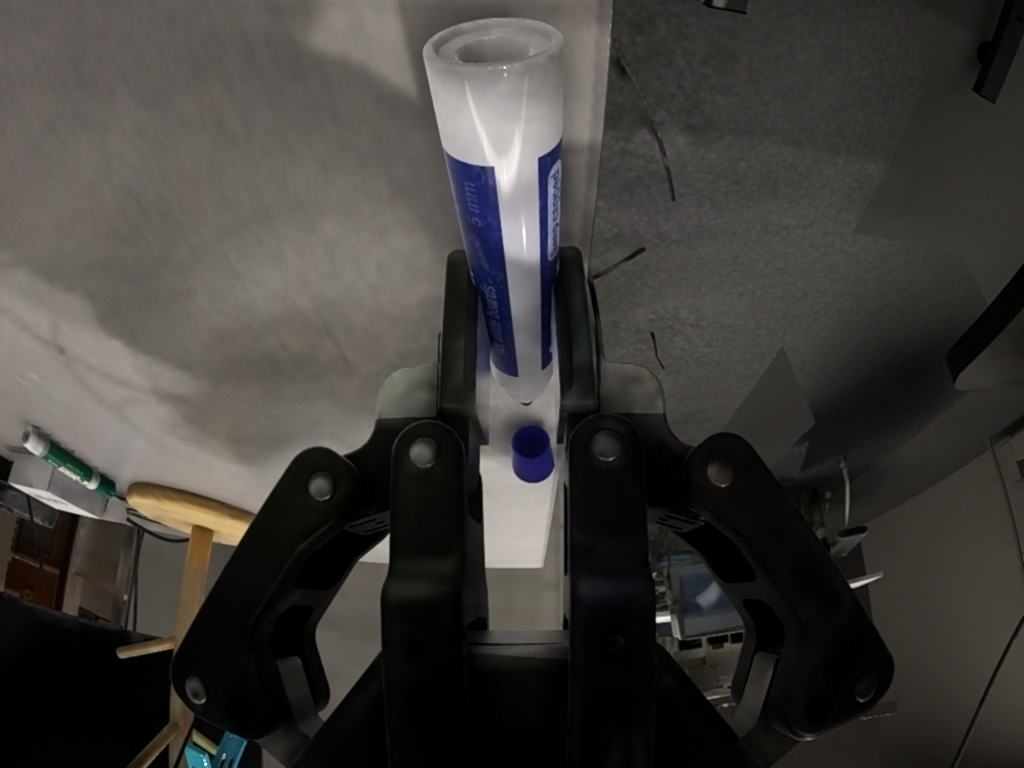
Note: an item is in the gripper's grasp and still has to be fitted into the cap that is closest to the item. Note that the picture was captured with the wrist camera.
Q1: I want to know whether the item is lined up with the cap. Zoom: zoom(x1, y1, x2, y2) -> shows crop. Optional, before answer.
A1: zoom(440, 320, 640, 520)
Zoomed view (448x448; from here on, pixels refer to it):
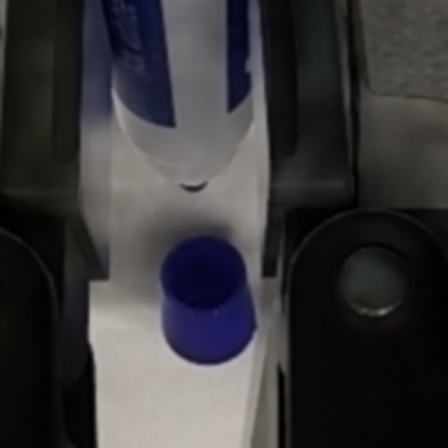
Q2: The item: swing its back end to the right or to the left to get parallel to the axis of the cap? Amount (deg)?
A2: left, 1°
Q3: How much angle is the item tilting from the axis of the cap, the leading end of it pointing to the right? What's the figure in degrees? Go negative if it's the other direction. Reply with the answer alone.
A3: -1
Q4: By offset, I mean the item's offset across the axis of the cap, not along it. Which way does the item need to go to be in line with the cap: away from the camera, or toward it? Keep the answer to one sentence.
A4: It needs to go away from the camera.
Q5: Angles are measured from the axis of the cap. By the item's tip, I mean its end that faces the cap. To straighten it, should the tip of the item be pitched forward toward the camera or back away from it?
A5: The tip should be pitched forward toward the camera.
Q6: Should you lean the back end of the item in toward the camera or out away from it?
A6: away
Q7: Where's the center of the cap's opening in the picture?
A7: [203, 273]
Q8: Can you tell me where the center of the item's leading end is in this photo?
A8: [194, 183]
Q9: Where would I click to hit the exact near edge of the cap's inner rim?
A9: [207, 308]
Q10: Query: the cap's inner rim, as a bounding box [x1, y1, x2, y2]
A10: [165, 240, 241, 308]
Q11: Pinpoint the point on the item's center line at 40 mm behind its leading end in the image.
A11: [182, 39]
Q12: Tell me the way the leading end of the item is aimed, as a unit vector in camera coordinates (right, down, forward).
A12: [0.06, 0.43, 0.90]
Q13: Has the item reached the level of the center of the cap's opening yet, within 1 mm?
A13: no
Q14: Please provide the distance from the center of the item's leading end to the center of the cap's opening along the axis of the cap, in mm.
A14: 38.2 mm
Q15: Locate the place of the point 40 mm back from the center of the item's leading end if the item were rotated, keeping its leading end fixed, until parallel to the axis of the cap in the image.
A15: [175, 8]
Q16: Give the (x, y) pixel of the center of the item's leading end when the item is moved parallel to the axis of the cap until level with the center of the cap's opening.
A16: [206, 290]
